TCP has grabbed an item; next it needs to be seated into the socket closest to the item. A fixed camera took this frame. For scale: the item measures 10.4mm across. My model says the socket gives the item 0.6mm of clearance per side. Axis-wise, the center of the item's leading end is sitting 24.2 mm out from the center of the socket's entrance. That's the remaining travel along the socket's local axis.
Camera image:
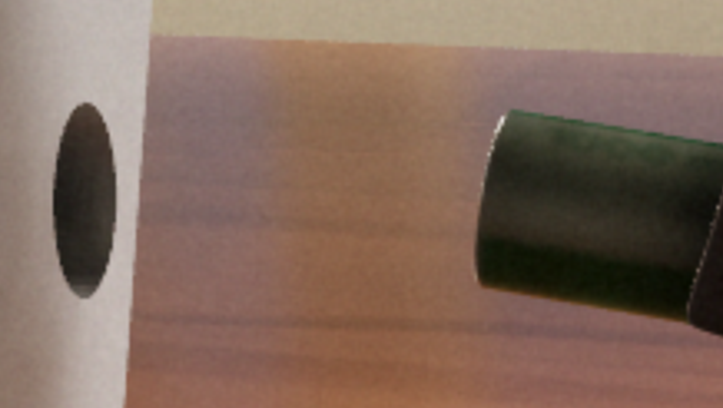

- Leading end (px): (489, 197)
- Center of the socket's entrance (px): (86, 200)
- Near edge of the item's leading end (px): (478, 197)
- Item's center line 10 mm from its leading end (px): (662, 226)
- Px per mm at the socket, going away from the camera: 5.5
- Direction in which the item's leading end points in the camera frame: [-0.98, -0.17, 0.12]
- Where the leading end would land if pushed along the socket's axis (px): (85, 192)
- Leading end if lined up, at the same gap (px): (490, 205)
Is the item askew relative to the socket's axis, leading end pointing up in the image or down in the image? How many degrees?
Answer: 9 deg up
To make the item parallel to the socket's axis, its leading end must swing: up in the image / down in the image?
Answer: Down
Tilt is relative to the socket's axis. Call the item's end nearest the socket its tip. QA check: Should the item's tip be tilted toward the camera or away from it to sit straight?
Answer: The tip should be tilted 3° away from the camera.
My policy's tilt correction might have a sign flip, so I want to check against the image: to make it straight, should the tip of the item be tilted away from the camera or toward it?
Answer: The tip should be tilted away from the camera.
